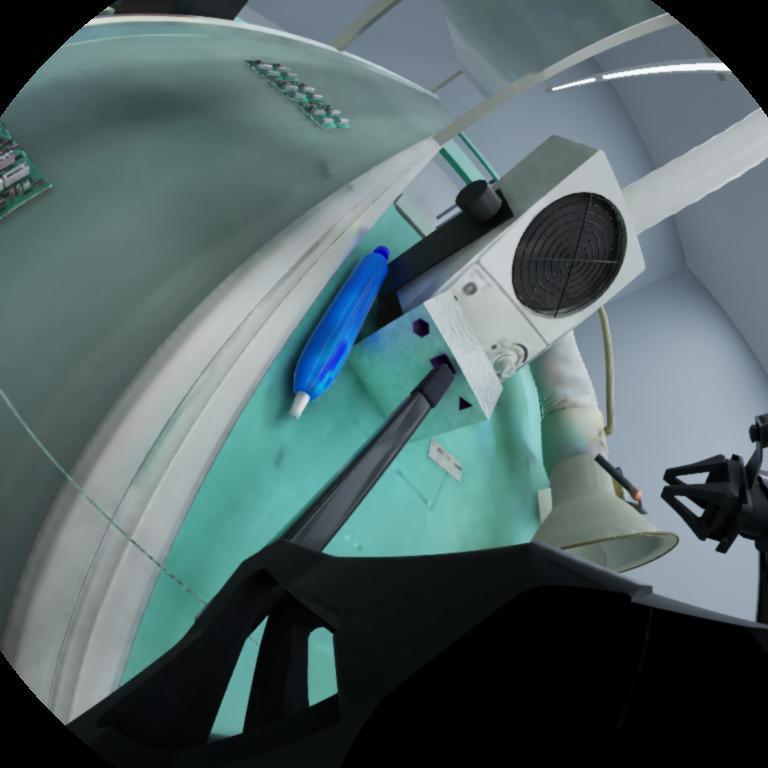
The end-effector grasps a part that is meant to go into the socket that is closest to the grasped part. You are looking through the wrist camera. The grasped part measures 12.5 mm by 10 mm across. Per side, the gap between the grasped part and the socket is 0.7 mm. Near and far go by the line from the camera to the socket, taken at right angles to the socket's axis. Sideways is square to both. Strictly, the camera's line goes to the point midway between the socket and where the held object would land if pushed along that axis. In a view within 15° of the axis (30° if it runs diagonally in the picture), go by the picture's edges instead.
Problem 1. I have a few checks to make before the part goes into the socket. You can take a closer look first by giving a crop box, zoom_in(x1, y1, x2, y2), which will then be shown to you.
zoom_in(380, 330, 480, 430)
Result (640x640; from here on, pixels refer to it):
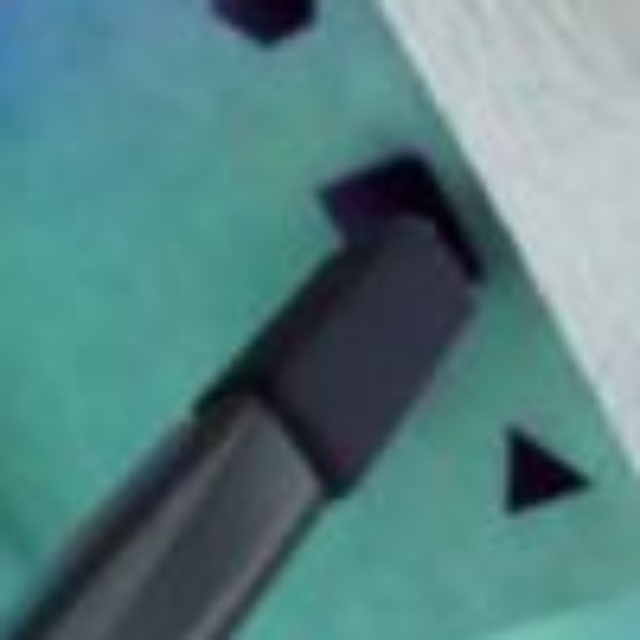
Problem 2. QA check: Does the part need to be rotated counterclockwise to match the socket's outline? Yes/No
No
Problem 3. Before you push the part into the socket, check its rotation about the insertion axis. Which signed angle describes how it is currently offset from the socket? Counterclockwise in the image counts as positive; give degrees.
+5.4°
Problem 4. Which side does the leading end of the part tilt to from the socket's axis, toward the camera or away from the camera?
away
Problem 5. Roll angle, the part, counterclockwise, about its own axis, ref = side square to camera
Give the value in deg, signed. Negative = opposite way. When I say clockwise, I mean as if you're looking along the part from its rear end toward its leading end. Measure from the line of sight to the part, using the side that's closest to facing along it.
-19.1
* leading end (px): [413, 276]
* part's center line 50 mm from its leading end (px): [207, 533]
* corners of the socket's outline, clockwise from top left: [322, 194], [417, 150], [488, 277], [392, 317]
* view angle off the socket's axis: 30.5°
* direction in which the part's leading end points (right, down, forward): [0.46, -0.40, 0.80]
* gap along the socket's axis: 5.8 mm
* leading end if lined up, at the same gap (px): [383, 258]
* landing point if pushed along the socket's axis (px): [434, 253]
